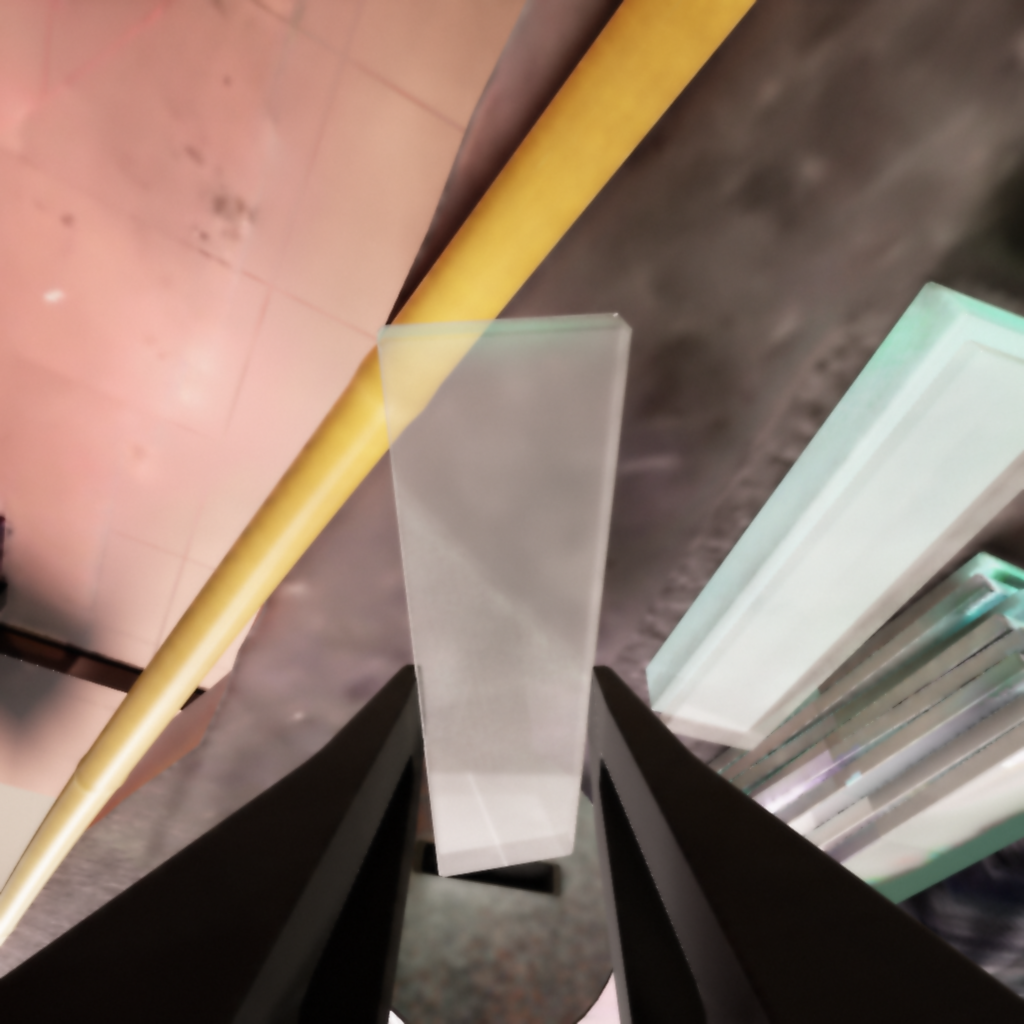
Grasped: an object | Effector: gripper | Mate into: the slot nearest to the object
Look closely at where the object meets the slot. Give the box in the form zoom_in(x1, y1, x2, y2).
zoom_in(250, 394, 880, 1024)
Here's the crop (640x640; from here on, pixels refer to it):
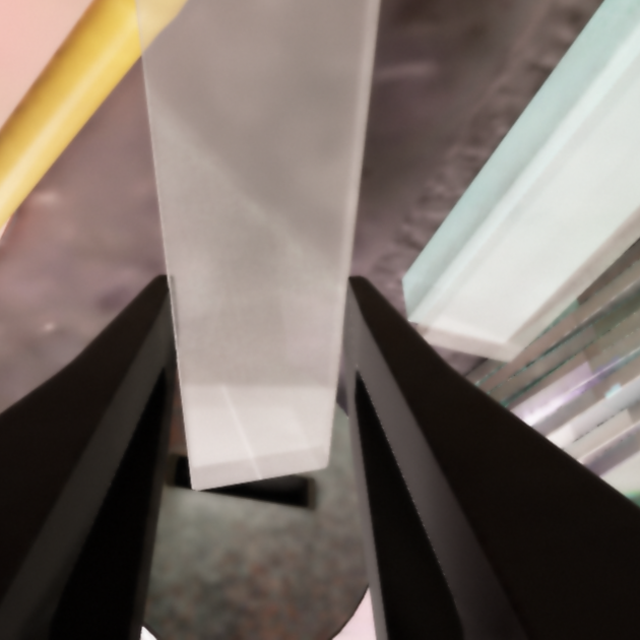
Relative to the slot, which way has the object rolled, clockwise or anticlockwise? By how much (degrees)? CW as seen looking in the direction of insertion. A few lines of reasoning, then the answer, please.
Across its leading end, its midline runs from [191, 480] to [326, 457]
Matched to the slot, that would run from [191, 467] to [328, 470]
So it's rolled about 11° anticlockwise
So: 11° anticlockwise
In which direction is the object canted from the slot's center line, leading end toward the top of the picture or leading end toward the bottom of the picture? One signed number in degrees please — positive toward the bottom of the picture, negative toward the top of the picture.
5
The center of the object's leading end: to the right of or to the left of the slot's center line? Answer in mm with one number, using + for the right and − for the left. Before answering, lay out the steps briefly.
Leading end at [259, 468], slot at [243, 481]
Gap along the axis ≈ 7.1 mm
Pushed straight in, it lands at [250, 482]
Its miss has a component of 7.1 px to the right
Scale that way ≈ 4.4 px/mm
Offset = 7.1 / 4.4 = 1.6 mm
So: 1.6
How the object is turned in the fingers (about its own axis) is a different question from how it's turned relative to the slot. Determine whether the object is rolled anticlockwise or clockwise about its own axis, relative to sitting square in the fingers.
anticlockwise
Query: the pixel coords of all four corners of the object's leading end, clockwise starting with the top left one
[190, 468], [323, 446], [328, 468], [192, 492]
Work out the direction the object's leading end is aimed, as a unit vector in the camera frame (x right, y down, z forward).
[-0.01, 0.82, 0.58]
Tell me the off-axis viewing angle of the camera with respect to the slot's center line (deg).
27
